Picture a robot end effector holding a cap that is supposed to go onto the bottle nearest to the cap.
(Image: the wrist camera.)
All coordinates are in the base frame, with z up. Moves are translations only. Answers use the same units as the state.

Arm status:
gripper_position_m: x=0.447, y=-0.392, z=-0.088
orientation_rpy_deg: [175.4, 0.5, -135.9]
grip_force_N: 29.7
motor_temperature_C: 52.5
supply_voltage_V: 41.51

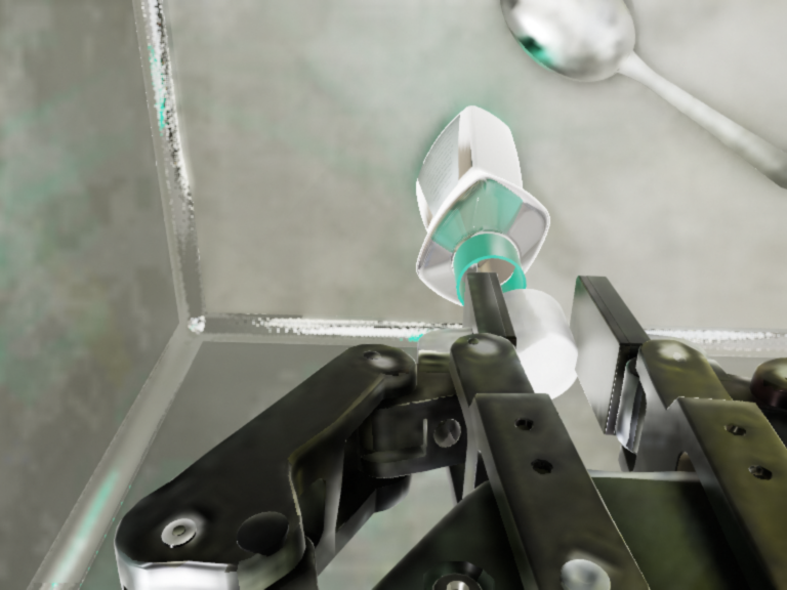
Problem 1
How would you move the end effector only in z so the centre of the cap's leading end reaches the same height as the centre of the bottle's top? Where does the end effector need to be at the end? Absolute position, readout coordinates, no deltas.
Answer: x=0.447, y=-0.392, z=-0.109
